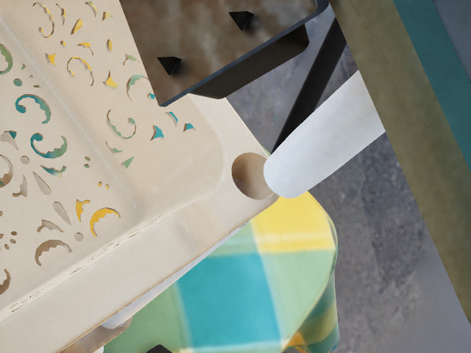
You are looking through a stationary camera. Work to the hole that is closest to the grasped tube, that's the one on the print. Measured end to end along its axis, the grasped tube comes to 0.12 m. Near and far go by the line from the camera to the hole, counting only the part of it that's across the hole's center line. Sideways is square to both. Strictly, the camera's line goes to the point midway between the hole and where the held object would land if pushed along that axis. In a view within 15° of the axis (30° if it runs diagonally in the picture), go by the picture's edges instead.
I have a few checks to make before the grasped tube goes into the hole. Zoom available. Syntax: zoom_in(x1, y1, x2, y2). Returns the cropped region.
zoom_in(160, 70, 400, 310)
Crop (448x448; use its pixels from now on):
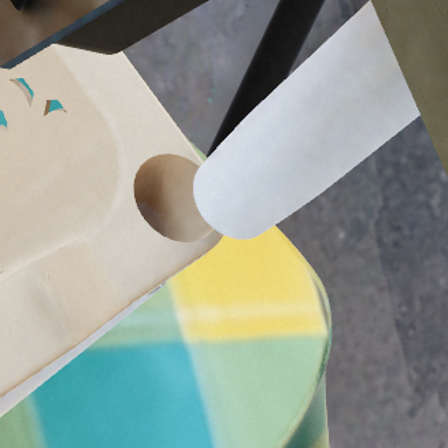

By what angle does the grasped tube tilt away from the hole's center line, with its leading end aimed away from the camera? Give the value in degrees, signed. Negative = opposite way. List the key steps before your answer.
Leading end at [232, 198]
50 mm back along its center line: [393, 60]
If it were straight, that would be at [398, 58]
The difference has a component of 4.6 px nearer to the camera
At about 4.92 px/mm, that's 4.6 / 4.92 = 0.9 mm
Its rear end leans asin(0.9 / 50) = 1° that way, so its leading end points further from the camera
Answer: 1

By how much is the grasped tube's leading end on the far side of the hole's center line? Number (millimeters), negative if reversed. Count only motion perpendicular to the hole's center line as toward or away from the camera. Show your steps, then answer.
Leading end at [232, 198], hole at [177, 198]
Gap along the axis ≈ 8.0 mm
Pushed straight in, it lands at [210, 217]
Its miss has a component of 12.2 px further from the camera
Scale that way ≈ 4.69 px/mm
Offset = 12.2 / 4.69 = 2.6 mm
Answer: 2.6
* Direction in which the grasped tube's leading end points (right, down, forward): [-0.43, 0.40, 0.81]
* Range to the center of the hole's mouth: 32.9 cm
